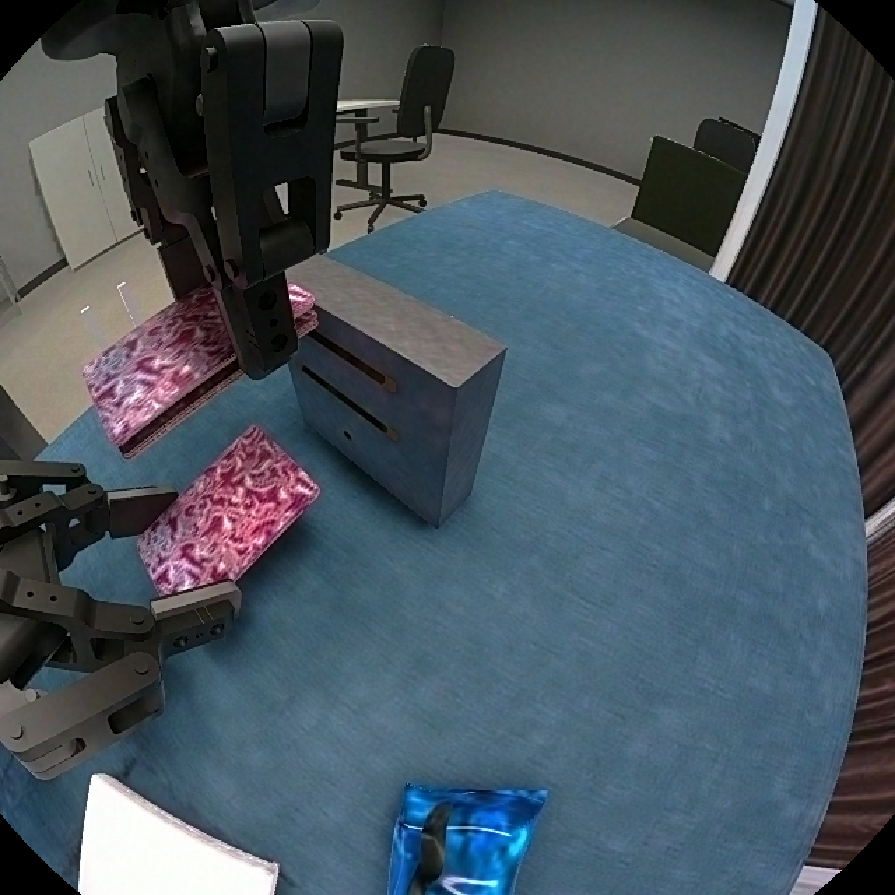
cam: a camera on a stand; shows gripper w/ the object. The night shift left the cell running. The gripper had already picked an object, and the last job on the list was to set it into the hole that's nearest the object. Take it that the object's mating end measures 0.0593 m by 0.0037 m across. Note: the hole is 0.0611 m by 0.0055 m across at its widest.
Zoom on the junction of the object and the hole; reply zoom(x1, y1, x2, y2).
zoom(10, 310, 410, 710)
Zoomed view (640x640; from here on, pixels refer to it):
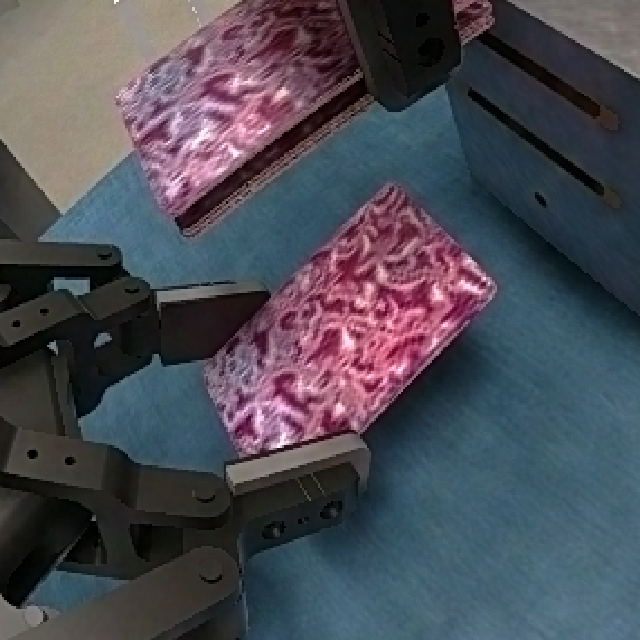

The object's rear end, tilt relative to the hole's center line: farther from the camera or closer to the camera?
Farther

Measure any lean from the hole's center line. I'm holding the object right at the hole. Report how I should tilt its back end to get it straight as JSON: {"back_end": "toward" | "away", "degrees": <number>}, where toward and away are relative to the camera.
{"back_end": "toward", "degrees": 9}

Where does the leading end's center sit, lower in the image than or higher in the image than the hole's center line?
Lower

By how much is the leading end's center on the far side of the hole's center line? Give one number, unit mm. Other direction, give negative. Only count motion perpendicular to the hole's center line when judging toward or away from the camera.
8.2

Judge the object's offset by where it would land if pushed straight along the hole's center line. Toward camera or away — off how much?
8.2 mm away from the camera.

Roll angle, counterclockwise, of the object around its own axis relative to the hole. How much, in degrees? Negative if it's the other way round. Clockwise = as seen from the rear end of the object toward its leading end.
5
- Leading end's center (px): [441, 228]
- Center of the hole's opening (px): [529, 136]
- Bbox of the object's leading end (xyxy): [395, 180, 498, 285]
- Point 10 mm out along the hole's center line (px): [502, 156]
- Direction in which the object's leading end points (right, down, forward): [0.66, -0.67, 0.35]
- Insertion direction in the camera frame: [0.63, -0.59, 0.50]

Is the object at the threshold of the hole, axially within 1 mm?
No
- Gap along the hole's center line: 34.2 mm
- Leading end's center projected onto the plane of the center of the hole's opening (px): [531, 158]
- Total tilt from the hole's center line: 10 degrees
